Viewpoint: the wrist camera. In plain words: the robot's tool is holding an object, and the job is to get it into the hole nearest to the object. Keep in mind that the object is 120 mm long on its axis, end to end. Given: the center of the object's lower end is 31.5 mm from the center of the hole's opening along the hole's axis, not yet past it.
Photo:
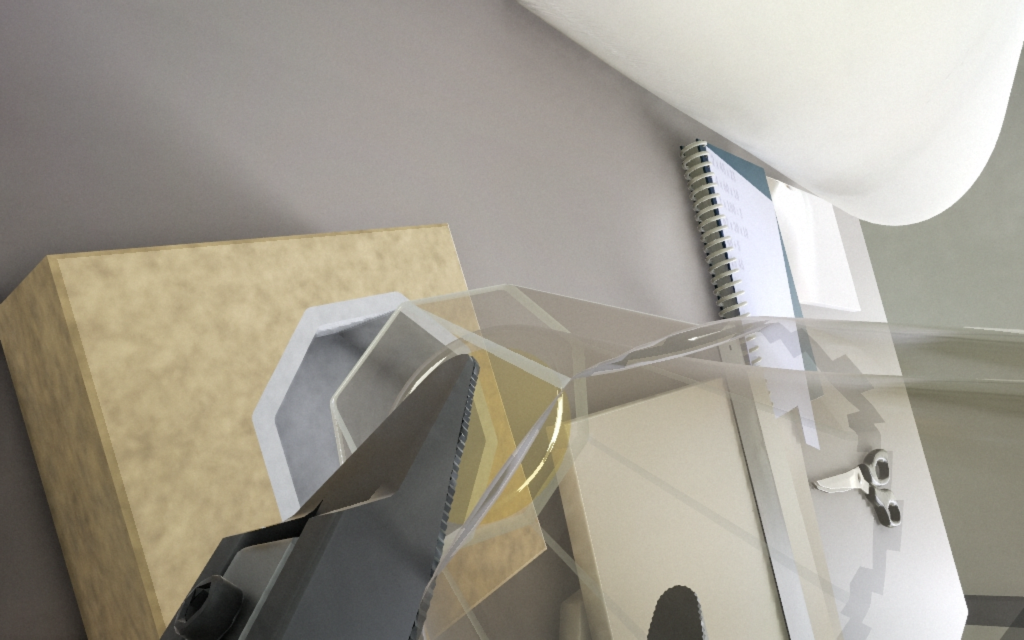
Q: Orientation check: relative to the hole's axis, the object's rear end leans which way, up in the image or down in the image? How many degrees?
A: down, 23 degrees

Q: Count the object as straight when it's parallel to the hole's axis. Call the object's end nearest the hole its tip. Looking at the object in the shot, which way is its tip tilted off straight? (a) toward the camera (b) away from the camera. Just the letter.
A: b

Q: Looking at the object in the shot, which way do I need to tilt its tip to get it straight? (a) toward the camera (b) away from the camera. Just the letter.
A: a

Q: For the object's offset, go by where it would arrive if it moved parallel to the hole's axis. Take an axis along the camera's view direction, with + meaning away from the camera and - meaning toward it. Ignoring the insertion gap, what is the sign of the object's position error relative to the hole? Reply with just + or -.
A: -

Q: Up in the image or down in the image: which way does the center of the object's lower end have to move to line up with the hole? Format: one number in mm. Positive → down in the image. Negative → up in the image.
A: -0.5
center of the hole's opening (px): [395, 431]
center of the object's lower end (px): [468, 418]
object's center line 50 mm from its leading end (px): [587, 521]
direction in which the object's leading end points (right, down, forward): [-0.43, -0.19, 0.88]
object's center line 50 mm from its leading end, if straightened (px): [664, 379]
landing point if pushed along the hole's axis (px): [383, 435]
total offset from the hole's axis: 4.1 mm
